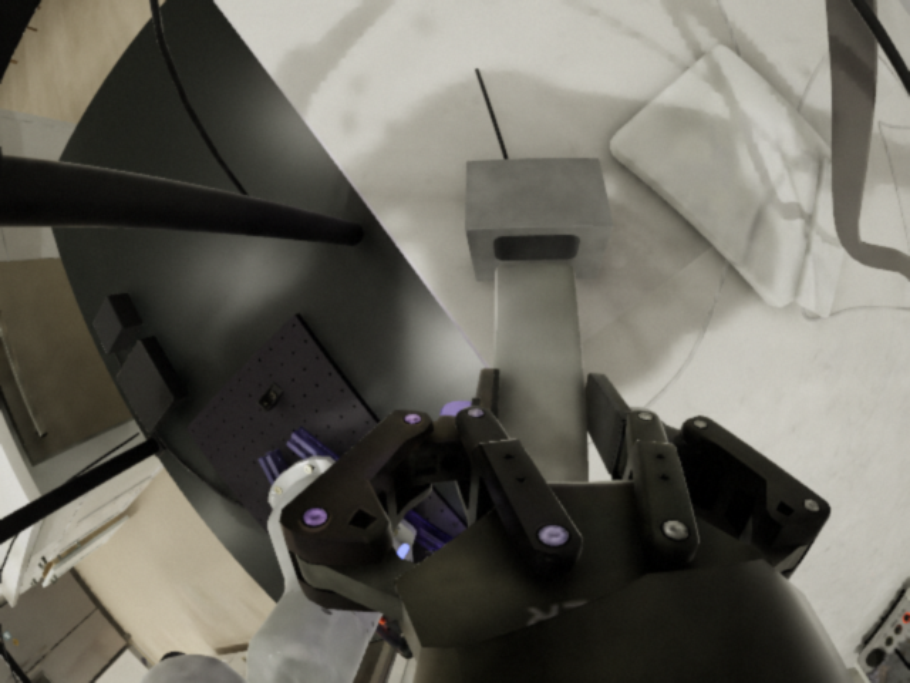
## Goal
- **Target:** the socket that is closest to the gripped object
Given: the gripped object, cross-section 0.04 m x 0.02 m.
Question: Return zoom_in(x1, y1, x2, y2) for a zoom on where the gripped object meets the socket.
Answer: zoom_in(370, 130, 700, 460)
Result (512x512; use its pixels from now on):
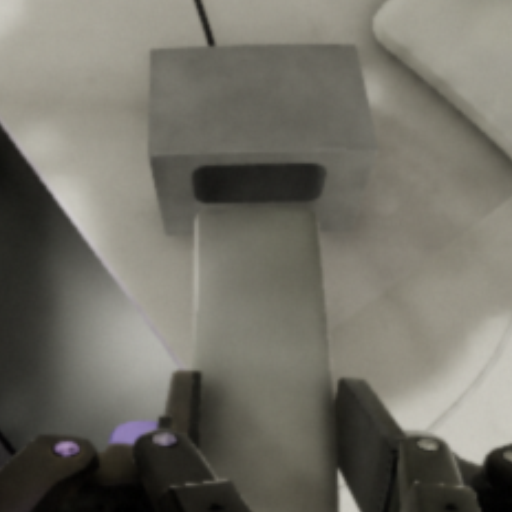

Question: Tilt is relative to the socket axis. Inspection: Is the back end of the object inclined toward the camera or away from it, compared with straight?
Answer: The back end is inclined 6.1° toward the camera.

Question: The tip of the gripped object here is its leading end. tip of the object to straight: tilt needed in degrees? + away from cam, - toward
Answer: -6.1°

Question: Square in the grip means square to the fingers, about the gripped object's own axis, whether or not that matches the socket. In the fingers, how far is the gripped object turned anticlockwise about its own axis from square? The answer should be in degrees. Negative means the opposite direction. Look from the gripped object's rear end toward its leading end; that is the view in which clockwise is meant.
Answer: +6.9

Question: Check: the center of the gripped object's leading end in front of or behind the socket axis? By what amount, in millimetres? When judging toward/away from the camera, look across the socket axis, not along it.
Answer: Behind, 4.8 mm

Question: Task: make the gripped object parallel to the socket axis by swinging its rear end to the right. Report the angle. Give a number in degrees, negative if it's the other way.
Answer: +0.2

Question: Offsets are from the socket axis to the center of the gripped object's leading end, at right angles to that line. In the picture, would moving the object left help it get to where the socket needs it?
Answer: No

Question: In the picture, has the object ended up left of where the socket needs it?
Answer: Yes
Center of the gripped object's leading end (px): [255, 219]
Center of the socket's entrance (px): [258, 184]
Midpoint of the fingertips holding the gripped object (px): [266, 404]
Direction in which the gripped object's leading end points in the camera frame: [0.06, -0.90, 0.43]
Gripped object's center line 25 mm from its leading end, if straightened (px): [259, 289]
